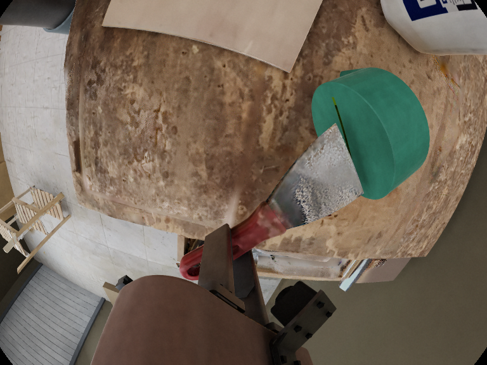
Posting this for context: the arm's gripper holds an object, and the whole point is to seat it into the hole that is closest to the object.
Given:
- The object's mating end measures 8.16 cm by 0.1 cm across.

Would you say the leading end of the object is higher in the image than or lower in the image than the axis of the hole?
Lower
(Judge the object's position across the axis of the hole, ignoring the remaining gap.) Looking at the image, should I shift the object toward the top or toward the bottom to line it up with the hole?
Shift it toward the top of the image.
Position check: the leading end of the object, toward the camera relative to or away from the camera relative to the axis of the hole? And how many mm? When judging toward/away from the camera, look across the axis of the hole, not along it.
Toward, 16.5 mm
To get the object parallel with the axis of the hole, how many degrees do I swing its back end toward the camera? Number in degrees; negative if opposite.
6
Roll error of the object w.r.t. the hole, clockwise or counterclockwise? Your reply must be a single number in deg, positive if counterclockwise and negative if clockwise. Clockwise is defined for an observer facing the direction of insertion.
1
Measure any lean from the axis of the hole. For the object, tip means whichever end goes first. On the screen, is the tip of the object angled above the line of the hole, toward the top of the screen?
Yes
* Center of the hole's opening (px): [347, 143]
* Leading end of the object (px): [352, 161]
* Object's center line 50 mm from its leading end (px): [310, 192]
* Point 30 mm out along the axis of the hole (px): [324, 156]
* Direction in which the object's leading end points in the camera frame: [0.81, -0.57, -0.11]
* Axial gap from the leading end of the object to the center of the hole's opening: 14.1 mm
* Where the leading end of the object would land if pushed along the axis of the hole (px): [362, 154]
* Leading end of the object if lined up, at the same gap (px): [336, 149]
